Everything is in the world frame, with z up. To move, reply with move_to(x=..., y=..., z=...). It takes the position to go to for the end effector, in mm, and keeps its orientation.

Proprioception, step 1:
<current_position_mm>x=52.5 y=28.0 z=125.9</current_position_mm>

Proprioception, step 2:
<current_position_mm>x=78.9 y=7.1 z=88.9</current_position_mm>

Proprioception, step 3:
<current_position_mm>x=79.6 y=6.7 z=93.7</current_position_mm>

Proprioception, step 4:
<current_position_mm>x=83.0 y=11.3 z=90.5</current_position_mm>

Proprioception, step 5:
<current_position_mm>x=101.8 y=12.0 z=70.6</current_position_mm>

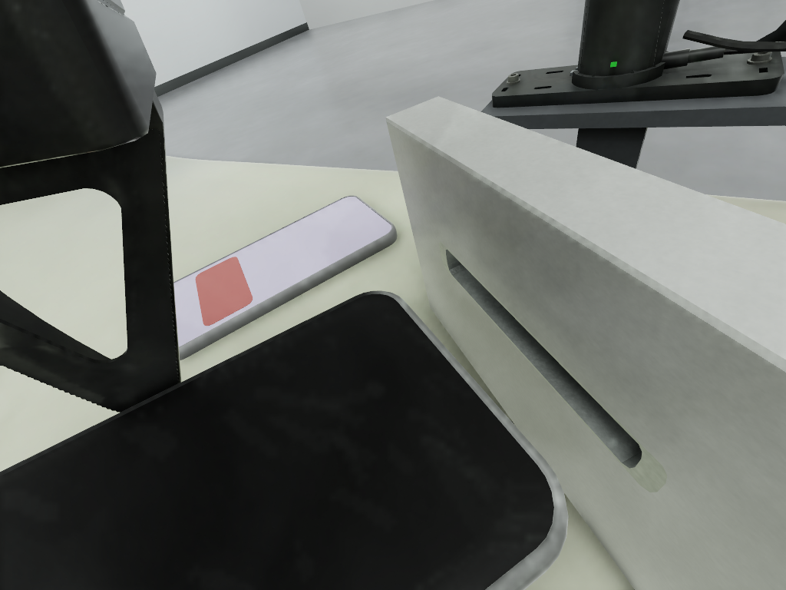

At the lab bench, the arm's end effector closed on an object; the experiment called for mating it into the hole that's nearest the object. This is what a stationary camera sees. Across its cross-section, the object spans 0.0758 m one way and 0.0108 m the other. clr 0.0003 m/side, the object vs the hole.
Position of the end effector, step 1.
x=52.5 y=28.0 z=125.9
